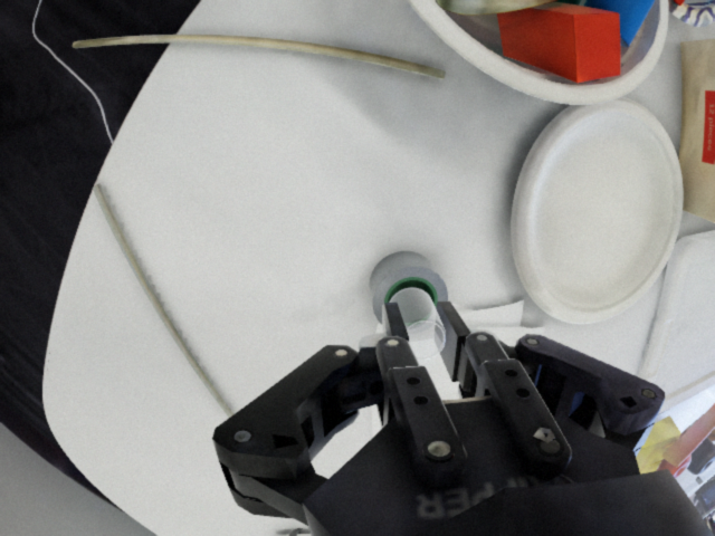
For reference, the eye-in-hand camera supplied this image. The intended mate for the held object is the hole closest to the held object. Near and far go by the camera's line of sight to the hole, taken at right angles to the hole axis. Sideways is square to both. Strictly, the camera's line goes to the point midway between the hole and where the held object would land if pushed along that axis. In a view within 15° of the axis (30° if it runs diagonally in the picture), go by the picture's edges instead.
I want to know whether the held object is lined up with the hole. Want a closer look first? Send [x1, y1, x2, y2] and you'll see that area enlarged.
[360, 260, 480, 380]
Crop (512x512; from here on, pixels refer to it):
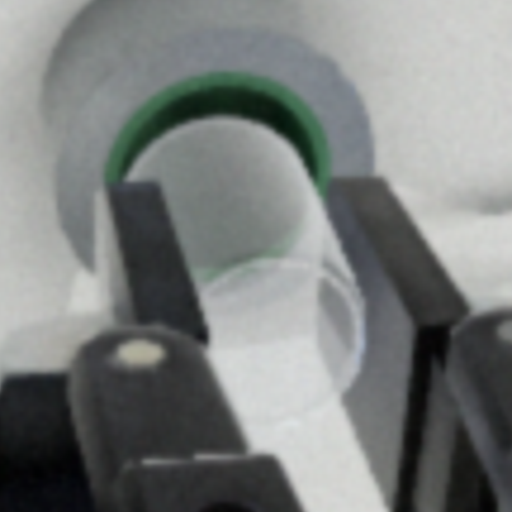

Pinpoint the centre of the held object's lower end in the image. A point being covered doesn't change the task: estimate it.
(215,211)

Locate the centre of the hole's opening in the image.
(218,179)

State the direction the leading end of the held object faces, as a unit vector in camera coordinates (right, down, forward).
[-0.03, -0.29, 0.96]

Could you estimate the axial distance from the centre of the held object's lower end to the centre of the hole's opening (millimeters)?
7.3 mm

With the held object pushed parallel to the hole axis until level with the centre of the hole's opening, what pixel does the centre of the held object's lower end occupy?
(205,183)

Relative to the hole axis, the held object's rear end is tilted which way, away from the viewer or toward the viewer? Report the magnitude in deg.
Toward, 4.7 deg

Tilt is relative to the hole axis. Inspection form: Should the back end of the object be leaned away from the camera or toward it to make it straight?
The back end should be leaned 4.7° away from the camera.

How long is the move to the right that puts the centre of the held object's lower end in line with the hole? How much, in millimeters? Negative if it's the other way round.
+1.8

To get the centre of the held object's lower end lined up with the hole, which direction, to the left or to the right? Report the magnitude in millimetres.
Right, 1.8 mm
